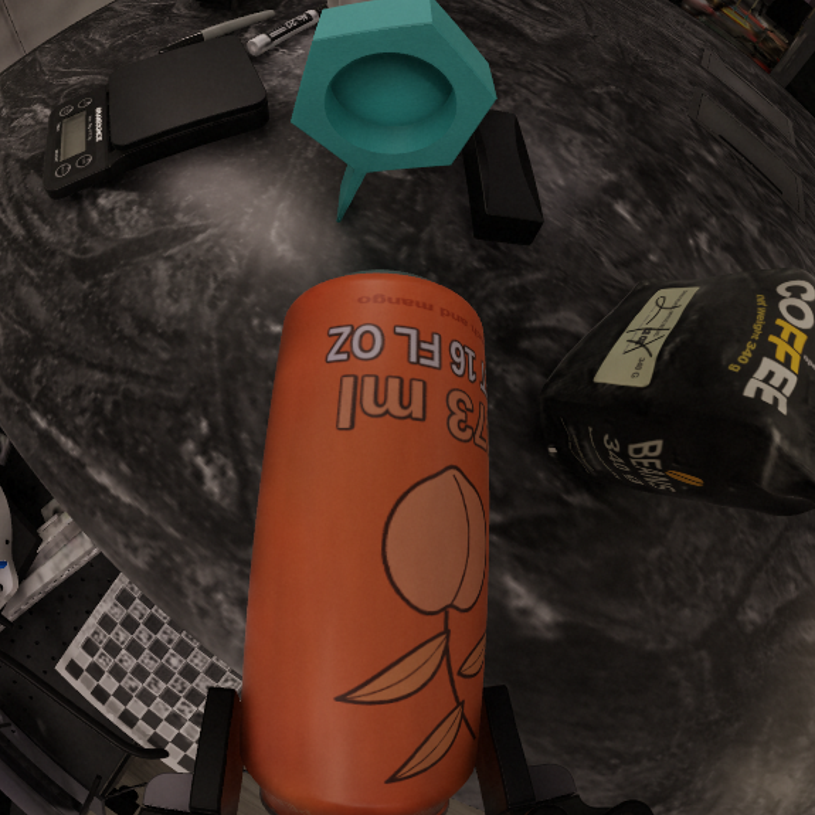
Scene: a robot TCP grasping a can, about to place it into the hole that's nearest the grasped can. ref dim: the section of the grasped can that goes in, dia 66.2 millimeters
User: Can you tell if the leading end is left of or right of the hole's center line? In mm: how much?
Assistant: 0.9 mm right
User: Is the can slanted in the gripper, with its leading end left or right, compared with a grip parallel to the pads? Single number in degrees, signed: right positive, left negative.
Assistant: 4
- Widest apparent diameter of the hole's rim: 133 px
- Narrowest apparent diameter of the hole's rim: 101 px
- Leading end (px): [384, 312]
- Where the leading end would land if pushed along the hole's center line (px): [392, 98]
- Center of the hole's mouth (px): [390, 107]
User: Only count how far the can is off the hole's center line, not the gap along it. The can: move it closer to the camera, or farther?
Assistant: Farther
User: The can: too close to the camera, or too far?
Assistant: Too close
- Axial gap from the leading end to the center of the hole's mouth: 121.6 mm
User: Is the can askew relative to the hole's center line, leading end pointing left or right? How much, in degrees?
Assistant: 0°
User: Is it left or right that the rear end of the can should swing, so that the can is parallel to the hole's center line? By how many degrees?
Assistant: 0°
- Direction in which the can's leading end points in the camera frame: [0.06, -0.90, 0.43]
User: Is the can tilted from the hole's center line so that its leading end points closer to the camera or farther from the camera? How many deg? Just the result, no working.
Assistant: 4° farther
